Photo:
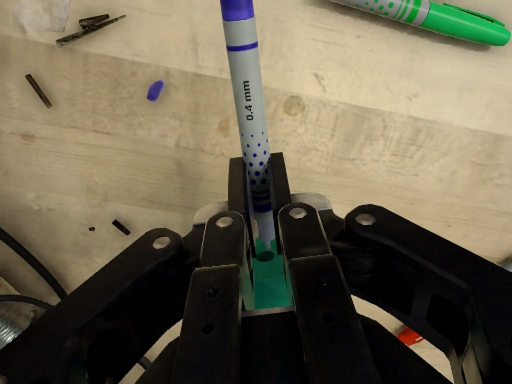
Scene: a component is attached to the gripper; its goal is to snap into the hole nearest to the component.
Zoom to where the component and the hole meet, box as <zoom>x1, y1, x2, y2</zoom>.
<zoom>220, 190, 320, 290</zoom>
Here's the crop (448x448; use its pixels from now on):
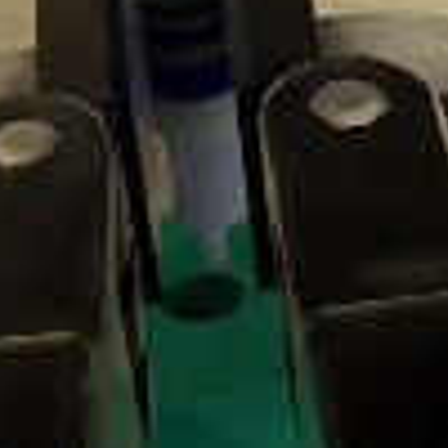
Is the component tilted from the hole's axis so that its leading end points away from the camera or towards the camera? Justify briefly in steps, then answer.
If it were straight, the component would be seen about 56° from end-on
It's seen about 48° from end-on
Its rear end leans 56 - 48 = 8° towards the camera, so its leading end points away from the camera
Final answer: Away
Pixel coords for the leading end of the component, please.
[217, 265]
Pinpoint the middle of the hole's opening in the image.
[202, 296]
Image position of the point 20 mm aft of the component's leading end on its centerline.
[198, 113]
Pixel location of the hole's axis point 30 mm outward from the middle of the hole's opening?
[174, 43]
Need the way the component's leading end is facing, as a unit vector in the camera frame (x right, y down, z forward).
[0.11, 0.83, 0.54]
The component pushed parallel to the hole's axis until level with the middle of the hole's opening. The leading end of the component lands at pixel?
[220, 294]
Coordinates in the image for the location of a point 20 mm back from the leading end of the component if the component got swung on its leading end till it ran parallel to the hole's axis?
[200, 97]
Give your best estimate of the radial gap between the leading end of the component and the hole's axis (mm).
2.0
